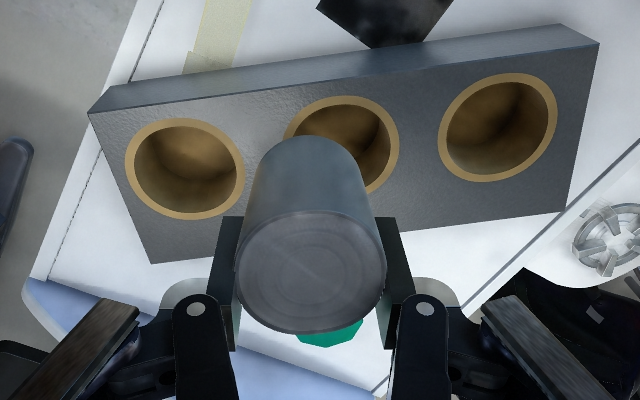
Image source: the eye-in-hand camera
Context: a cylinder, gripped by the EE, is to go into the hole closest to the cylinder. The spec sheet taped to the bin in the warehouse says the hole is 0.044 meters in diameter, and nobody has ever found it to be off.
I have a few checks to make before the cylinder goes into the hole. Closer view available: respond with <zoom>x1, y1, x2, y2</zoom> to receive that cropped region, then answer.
<zoom>130, 20, 510, 400</zoom>
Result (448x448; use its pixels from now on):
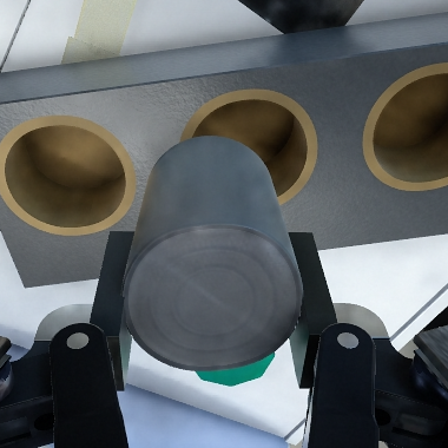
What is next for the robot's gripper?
Tilt the cylinder's tail end 7 degrees to the far side, pivoting on its leading end. Move the cylinder 15.2 mm right and 1.1 mm to the near side. Then slide it straight in.
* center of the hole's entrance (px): (248, 155)
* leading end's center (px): (209, 195)
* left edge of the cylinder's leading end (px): (147, 203)
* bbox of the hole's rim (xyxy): [188, 99, 307, 205]
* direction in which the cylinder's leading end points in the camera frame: [-0.03, -0.45, 0.89]
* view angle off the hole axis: 28 degrees
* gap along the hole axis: 22.7 mm
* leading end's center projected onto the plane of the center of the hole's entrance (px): (207, 163)
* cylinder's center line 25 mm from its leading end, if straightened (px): (212, 239)
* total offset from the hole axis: 15.2 mm
